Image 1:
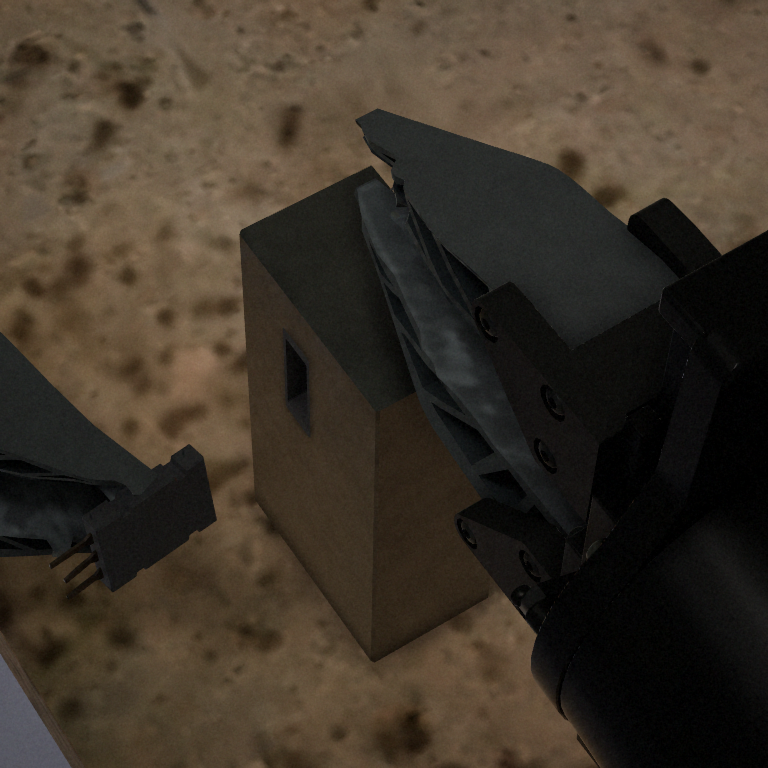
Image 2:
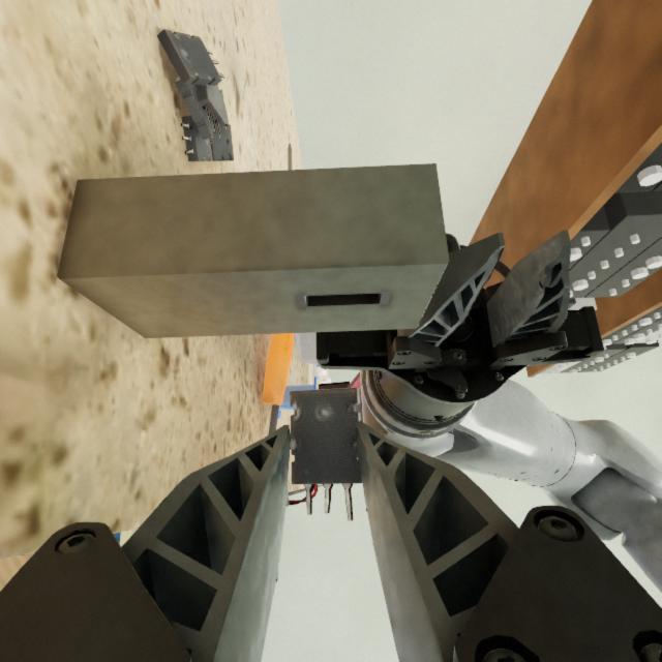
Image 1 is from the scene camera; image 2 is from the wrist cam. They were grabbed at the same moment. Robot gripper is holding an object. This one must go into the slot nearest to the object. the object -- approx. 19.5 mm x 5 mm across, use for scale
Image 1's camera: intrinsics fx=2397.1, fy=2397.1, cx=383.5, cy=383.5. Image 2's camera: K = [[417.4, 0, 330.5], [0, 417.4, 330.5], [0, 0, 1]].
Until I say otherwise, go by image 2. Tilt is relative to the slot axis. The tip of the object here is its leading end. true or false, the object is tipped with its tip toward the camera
true
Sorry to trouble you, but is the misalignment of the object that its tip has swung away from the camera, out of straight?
No
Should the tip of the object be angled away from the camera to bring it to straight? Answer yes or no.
yes
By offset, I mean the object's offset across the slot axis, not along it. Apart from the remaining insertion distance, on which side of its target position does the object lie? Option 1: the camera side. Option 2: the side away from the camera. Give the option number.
2
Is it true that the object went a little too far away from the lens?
Yes
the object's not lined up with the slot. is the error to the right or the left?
to the left
